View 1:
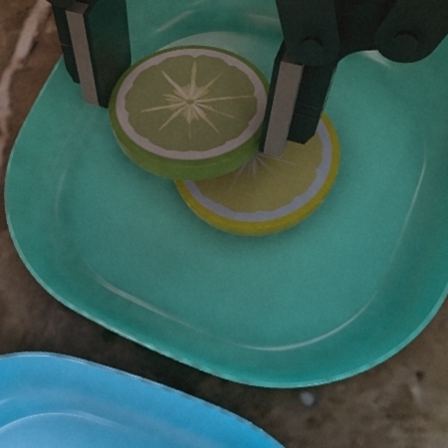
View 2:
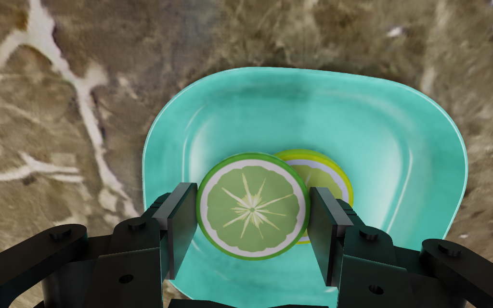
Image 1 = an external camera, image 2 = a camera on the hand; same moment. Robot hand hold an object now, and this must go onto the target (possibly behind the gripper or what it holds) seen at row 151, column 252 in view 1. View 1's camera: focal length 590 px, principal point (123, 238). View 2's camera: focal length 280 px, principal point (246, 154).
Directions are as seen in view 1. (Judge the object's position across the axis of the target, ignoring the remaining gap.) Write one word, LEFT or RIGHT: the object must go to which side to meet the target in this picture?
RIGHT
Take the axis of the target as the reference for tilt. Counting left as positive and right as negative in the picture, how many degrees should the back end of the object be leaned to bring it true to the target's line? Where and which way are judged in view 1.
6°
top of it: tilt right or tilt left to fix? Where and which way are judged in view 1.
left
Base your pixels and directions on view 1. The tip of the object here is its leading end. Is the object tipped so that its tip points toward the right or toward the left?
Its tip points toward the left.
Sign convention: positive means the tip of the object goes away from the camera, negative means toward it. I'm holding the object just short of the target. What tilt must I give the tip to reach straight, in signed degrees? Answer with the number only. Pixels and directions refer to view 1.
10
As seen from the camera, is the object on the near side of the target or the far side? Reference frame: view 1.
far
